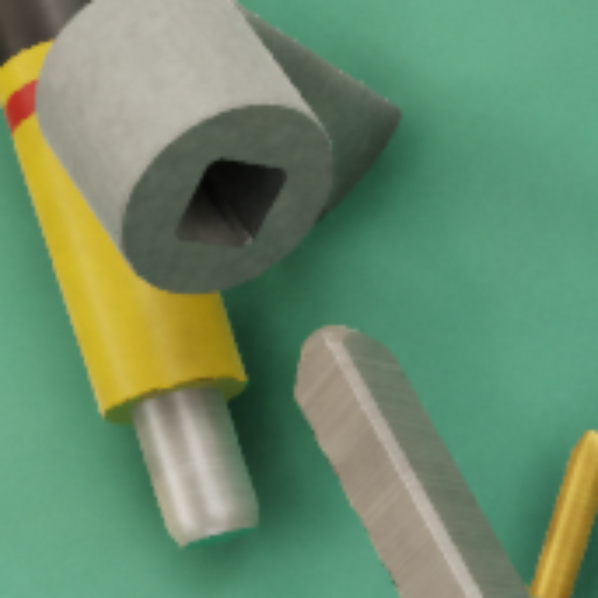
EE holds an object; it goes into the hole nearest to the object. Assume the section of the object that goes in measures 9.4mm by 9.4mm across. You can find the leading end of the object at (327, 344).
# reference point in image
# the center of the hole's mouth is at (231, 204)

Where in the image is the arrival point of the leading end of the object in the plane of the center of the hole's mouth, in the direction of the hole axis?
(236, 214)
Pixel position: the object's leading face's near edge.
(314, 325)
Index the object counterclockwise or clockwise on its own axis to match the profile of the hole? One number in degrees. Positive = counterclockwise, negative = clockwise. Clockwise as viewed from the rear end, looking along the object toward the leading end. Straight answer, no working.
3
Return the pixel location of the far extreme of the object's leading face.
(339, 362)
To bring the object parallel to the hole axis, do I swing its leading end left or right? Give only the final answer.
left
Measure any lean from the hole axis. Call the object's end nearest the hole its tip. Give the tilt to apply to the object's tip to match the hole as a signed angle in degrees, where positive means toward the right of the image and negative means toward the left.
-5°
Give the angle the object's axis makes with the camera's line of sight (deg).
53 deg
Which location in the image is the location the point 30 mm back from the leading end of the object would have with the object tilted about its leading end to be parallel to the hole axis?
(469, 549)
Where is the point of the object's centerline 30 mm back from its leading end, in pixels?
(442, 555)
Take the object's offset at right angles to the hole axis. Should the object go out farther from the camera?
No
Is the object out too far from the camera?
Yes
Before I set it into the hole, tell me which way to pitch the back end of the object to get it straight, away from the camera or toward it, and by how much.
Away from the camera by 4°
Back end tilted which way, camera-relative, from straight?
Toward the camera.
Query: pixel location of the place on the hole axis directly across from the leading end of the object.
(322, 336)
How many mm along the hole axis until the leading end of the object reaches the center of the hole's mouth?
20.4 mm
